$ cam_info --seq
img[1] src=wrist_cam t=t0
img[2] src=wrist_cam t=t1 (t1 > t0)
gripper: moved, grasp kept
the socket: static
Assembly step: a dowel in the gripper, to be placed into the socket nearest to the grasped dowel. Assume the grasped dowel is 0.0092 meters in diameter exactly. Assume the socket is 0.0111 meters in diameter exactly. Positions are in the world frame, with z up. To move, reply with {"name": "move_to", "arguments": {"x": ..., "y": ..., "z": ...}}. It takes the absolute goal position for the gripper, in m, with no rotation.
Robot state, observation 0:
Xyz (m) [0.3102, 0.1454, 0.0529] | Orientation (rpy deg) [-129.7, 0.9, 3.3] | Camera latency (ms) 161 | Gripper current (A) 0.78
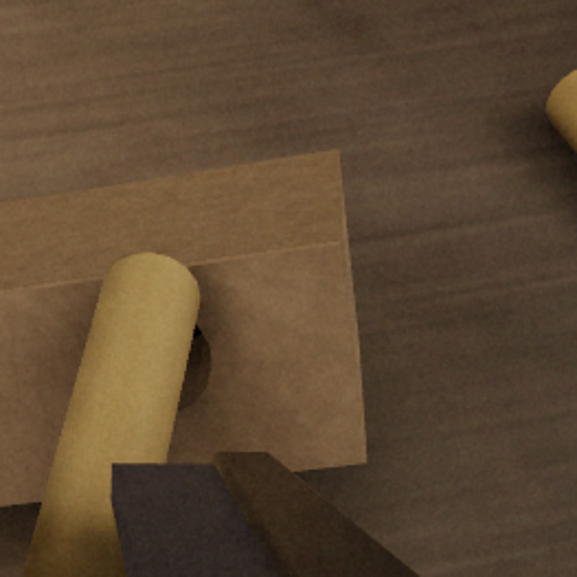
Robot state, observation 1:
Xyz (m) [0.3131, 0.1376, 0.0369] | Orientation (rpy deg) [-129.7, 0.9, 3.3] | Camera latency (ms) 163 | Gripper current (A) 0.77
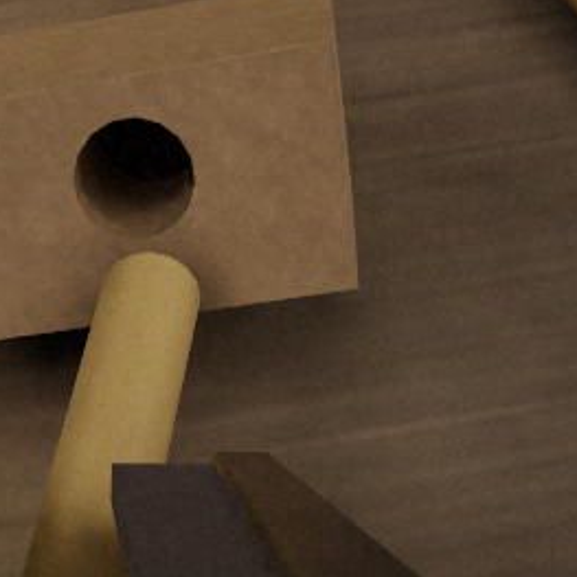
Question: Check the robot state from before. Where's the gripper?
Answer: [0.3131, 0.1376, 0.0369]
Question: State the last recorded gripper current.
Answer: 0.77 A
